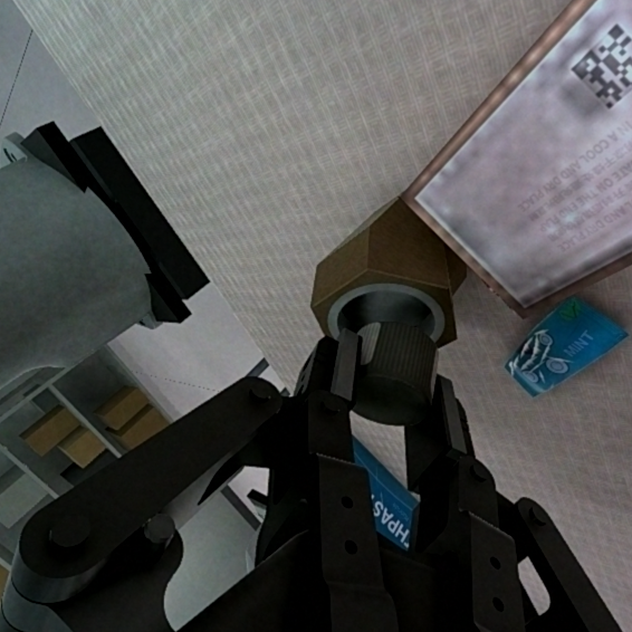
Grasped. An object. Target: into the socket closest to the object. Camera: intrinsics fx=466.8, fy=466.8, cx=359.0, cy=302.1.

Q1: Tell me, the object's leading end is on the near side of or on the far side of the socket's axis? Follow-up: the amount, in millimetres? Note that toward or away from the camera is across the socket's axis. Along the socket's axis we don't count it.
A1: Far side, 4.4 mm
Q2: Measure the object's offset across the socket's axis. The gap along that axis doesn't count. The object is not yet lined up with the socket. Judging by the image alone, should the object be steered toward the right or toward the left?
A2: Toward the left
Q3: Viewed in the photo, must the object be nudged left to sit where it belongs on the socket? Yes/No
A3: Yes
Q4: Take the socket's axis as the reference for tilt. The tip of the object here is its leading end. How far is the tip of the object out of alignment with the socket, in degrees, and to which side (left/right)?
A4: 11 degrees, right
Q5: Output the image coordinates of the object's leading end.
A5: [396, 348]
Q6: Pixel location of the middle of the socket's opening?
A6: [385, 324]
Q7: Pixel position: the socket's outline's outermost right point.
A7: [435, 324]
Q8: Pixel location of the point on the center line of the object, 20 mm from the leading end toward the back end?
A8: [385, 395]
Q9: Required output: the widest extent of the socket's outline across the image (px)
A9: 98 px
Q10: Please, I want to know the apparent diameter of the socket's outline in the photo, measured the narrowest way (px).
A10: 63 px
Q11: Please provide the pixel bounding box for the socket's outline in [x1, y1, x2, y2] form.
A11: [337, 290, 435, 354]
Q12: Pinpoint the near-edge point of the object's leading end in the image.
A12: [396, 320]
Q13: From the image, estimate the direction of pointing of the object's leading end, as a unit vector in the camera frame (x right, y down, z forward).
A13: [0.23, -0.73, 0.65]
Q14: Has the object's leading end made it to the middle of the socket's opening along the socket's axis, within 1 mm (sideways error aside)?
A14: No
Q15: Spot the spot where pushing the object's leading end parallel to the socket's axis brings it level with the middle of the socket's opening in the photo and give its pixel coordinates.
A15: [396, 332]
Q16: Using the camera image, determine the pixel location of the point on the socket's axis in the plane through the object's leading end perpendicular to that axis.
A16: [385, 340]
